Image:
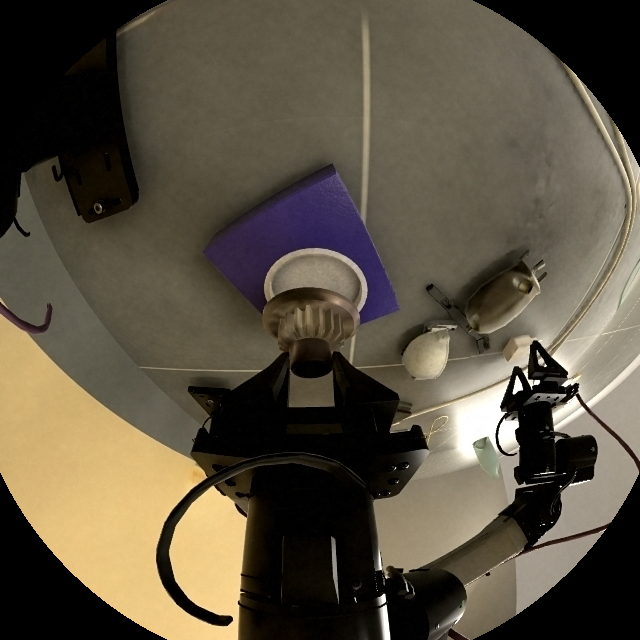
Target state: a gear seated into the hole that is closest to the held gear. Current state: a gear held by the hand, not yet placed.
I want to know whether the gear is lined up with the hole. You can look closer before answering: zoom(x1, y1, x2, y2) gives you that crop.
zoom(200, 230, 390, 420)
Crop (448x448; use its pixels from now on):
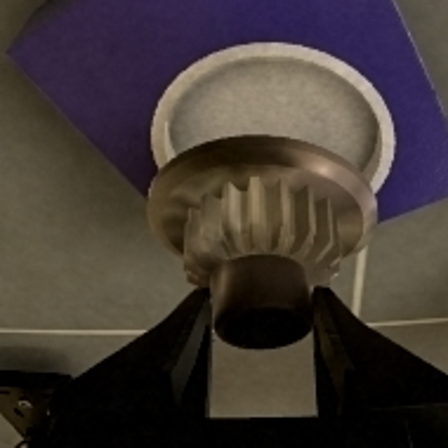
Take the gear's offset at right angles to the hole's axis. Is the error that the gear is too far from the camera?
Yes
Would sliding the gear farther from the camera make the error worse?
Yes
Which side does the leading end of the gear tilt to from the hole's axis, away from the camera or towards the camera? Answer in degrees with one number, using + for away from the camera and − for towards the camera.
-8
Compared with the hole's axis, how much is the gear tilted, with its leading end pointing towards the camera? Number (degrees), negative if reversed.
8
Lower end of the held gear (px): x=262, y=210
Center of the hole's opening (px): x=274, y=151
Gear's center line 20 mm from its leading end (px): x=262, y=259
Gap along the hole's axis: 23 mm
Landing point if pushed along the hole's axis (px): x=263, y=166
